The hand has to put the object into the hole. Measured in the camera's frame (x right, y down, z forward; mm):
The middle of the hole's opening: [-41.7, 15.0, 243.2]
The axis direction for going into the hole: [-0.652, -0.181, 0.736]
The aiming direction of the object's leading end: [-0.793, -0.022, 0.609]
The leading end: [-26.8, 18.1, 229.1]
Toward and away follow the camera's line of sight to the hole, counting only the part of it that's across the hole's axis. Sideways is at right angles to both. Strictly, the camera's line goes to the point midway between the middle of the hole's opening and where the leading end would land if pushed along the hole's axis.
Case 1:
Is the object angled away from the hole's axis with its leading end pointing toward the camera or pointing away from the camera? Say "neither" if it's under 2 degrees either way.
toward
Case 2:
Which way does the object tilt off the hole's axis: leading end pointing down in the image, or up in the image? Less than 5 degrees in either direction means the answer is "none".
down
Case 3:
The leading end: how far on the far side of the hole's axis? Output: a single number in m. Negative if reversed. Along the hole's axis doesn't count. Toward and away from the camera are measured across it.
+0.001
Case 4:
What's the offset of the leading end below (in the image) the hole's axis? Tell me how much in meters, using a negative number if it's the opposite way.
-0.001
